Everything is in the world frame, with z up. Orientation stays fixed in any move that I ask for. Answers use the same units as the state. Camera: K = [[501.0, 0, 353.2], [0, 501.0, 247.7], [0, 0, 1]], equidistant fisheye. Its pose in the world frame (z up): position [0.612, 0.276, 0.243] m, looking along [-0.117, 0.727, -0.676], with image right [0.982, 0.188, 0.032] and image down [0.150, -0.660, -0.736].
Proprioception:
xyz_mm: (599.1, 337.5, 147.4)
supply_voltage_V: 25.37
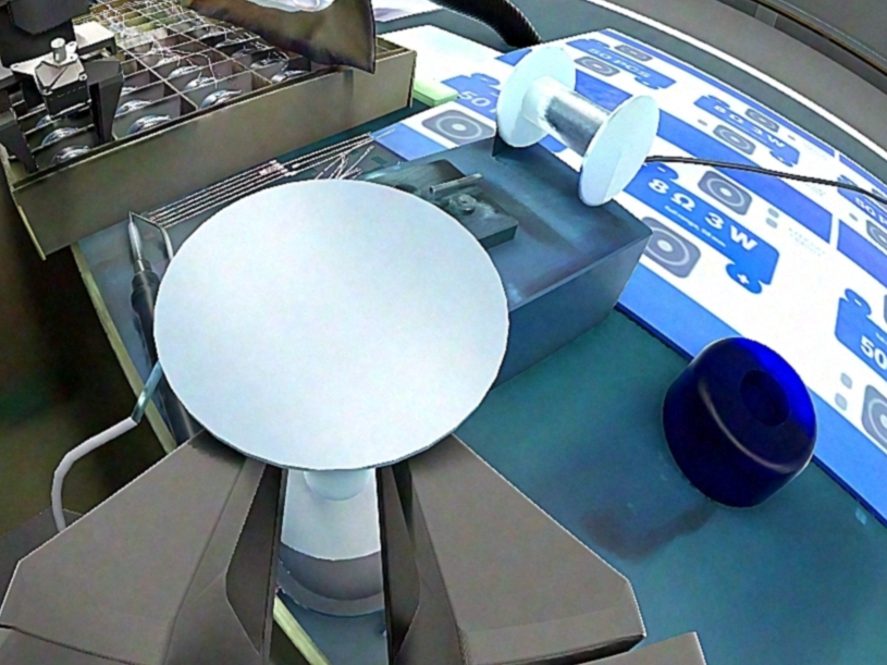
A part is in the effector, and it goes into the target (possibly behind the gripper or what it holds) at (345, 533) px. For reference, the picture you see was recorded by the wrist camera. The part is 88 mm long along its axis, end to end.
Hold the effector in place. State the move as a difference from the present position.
(0.0, 0.0, 0.0)
